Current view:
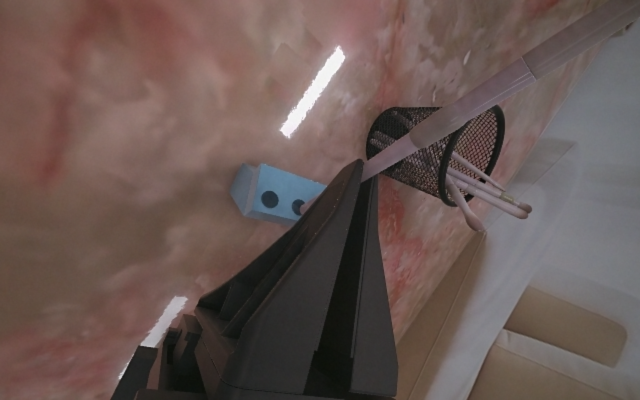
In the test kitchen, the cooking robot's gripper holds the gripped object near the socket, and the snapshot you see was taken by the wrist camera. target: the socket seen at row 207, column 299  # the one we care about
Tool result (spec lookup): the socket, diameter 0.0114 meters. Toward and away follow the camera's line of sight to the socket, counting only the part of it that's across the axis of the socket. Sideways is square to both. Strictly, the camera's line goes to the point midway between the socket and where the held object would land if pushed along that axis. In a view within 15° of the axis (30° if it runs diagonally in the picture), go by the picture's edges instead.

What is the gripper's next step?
Tilt the gripped object's tail end 4° down in the image and 5° closer to the camera, pivoting on its leading end. Move the gripped object 3.1 mm up in the image and 7.2 mm farther from the camera. Then push it straight in.
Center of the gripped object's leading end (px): (302, 211)
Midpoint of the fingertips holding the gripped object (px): (360, 169)
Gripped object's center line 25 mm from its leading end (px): (326, 196)
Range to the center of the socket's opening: 15.1 cm
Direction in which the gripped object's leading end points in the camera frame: [-0.56, 0.35, 0.75]
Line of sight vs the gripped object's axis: 36°
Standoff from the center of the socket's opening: 12.9 mm
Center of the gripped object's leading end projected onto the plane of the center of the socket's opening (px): (293, 215)
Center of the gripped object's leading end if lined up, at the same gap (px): (308, 202)
